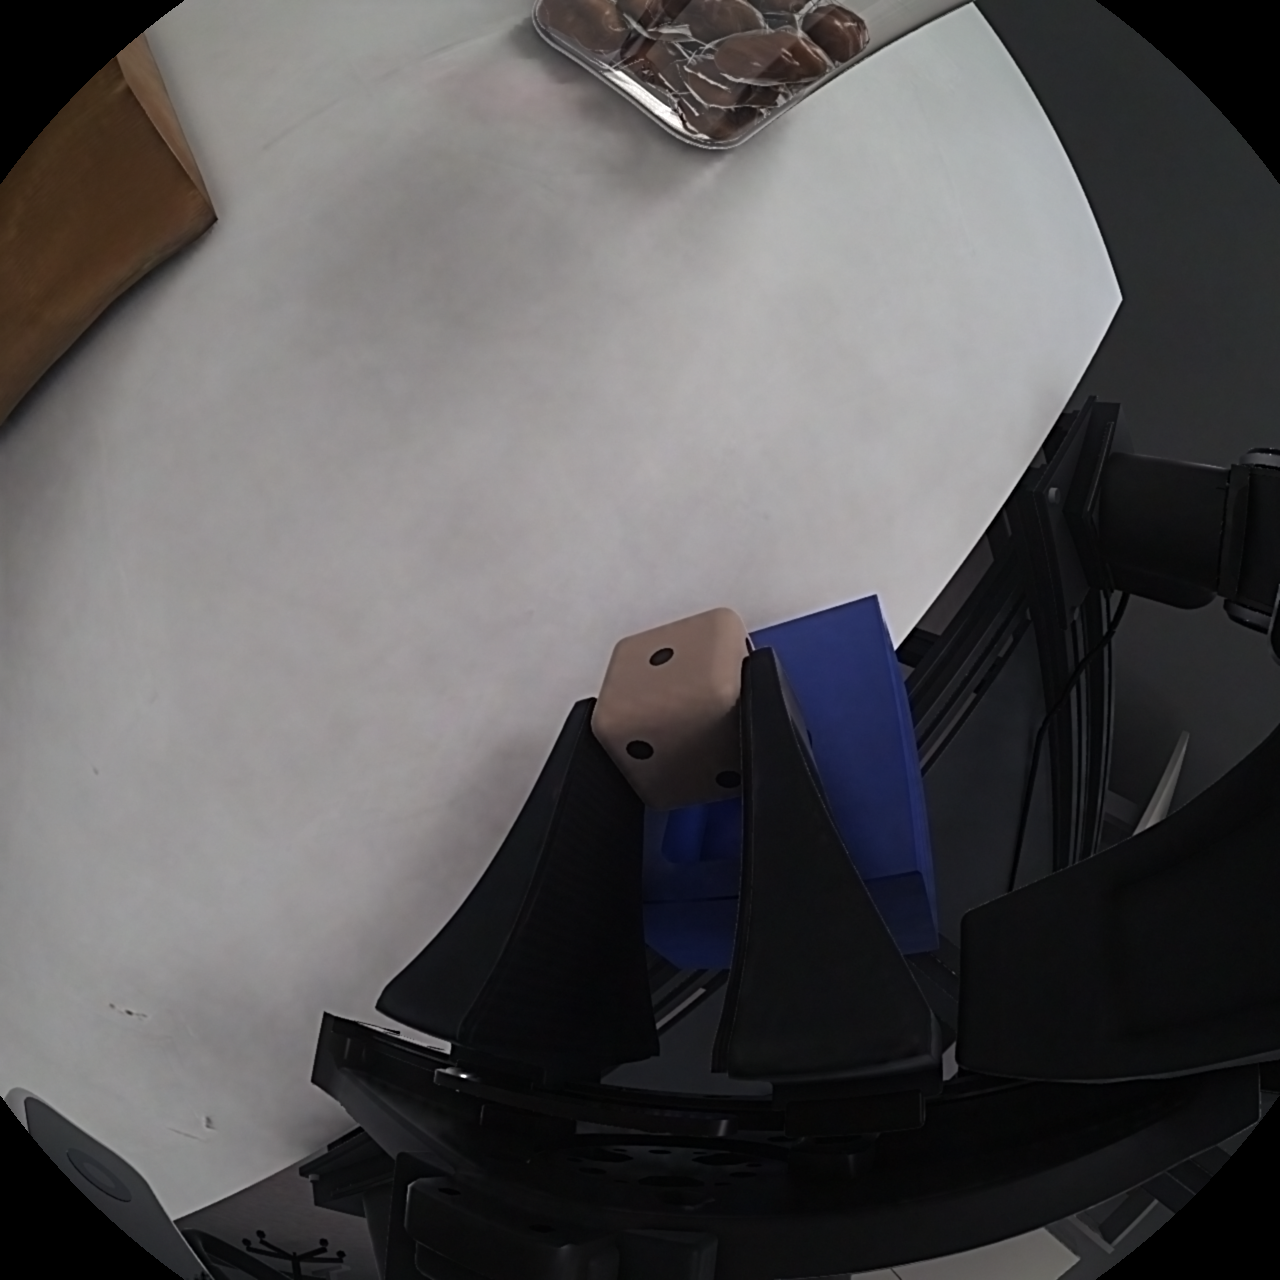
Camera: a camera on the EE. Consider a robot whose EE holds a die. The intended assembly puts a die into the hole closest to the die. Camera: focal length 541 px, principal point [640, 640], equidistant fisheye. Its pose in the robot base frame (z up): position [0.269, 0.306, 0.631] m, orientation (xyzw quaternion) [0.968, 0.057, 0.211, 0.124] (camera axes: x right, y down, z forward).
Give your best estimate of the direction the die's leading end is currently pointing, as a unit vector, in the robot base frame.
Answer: [0.64, -0.77, -0.04]
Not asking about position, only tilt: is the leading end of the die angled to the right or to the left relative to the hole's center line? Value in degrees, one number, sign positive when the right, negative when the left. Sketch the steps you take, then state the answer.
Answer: Leading end at [717, 757]
30 mm back along its center line: [661, 657]
If it were straight, that would be at [653, 659]
The difference has a component of 8.0 px to the right
At about 5.18 px/mm, that's 8.0 / 5.18 = 1.5 mm
Its back end leans asin(1.5 / 30) = 3° that way, so its leading end points to the left
Answer: -3
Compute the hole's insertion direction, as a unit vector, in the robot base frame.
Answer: [0.67, -0.74, 0.00]
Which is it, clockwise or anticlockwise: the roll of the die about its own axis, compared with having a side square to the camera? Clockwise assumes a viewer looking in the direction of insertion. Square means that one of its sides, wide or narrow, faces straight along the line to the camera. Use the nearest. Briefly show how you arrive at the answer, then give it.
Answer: Across its leading end, its midline runs from [661, 769] to [776, 743]
Square to the camera, that would run from [663, 786] to [770, 727]
So it's rolled about 23° clockwise
Answer: clockwise
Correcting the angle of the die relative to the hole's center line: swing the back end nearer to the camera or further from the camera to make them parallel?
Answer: further
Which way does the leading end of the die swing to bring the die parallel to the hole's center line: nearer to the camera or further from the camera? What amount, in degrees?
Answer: 2° nearer
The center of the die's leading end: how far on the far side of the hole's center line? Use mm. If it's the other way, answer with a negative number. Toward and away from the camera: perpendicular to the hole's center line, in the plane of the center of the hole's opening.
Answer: 3.1
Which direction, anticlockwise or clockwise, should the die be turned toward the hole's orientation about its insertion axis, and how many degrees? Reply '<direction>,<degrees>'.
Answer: clockwise,5
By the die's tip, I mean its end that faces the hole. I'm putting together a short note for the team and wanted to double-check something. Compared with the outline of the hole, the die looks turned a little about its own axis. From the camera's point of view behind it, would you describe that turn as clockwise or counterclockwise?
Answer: Counterclockwise
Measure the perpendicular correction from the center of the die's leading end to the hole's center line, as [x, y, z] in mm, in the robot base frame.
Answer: [-0.7, -0.6, 3.0]
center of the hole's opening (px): [738, 792]
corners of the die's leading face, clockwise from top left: [668, 728], [774, 701], [778, 793], [654, 817]
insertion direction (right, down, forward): [0.49, 0.75, 0.44]
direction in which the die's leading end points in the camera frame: [0.44, 0.77, 0.47]
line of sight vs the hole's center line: 44°
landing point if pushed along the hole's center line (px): [734, 784]
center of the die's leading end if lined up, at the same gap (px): [720, 766]
